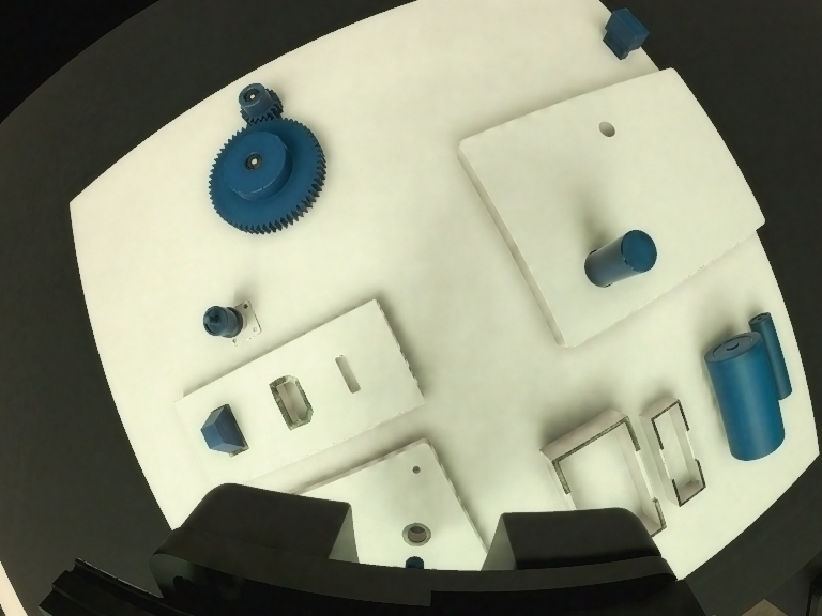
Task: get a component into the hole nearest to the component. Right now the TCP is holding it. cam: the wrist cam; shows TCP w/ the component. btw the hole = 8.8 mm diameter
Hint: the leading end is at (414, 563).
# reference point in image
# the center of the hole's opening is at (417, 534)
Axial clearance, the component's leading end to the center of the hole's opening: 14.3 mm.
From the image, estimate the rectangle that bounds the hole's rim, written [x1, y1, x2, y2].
[407, 526, 426, 542]
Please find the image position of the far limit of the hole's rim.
(416, 542)
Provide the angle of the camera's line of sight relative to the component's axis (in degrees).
27°
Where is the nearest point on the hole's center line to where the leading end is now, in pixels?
(415, 549)
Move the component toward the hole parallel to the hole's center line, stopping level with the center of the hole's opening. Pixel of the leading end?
(415, 548)
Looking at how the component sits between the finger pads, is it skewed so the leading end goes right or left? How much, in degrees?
Hard to tell from this view: somewhere between 7° left and 24° right. I'd look again from closer, or from another side.
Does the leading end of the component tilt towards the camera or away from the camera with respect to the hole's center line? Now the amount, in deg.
Hard to tell from this view: somewhere between 8° towards and 25° away. A closer look or another angle would help.
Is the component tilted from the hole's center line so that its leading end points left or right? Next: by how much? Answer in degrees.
Hard to tell from this view: probably between 28° left and 4° right. A closer look or another angle would help.
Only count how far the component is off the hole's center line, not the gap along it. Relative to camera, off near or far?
Far
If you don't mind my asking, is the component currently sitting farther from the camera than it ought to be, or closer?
farther
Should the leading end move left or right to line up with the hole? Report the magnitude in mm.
0 mm
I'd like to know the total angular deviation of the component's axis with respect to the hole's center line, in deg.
4°
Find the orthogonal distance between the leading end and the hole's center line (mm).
8 mm
